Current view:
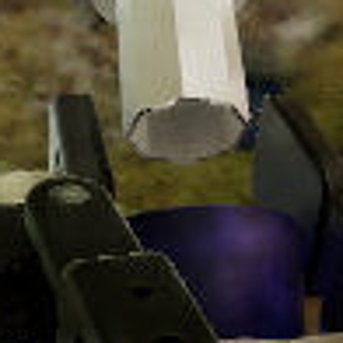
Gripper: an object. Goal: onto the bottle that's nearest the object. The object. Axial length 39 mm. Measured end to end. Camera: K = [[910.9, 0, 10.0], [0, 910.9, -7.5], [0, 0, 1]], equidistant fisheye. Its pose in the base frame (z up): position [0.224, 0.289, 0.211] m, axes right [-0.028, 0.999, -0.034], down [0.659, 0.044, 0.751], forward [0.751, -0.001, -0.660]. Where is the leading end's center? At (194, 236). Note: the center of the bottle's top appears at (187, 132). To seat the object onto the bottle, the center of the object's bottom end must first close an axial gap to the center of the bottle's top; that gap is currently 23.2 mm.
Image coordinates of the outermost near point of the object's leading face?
(191, 204)

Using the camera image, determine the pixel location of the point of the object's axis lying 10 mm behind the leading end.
(197, 293)

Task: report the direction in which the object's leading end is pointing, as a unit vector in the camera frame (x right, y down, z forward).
[0.02, -0.85, 0.52]

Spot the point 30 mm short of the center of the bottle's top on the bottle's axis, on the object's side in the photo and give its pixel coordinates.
(199, 281)

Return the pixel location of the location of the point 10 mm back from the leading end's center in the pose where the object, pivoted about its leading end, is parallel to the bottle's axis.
(198, 290)

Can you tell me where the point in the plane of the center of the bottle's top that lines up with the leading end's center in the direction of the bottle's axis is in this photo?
(184, 121)

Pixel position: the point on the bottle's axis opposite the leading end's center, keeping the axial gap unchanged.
(197, 245)

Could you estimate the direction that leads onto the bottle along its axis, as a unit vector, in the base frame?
[0.00, 0.00, -1.00]

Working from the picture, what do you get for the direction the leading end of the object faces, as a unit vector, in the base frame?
[-0.17, -0.01, -0.99]

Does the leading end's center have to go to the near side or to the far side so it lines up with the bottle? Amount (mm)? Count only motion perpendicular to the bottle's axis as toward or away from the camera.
far side, 3.7 mm

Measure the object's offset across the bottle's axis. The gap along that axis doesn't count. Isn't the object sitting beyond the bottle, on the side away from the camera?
No

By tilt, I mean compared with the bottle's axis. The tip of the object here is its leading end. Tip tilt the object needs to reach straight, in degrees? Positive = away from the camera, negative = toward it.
+10°

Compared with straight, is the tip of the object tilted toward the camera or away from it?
The tip is tilted 10° toward the camera.

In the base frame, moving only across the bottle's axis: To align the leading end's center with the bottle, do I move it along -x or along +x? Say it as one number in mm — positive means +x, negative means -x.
3.5

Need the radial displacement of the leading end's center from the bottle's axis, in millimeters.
3.7 mm

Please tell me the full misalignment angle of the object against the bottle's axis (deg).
10 deg
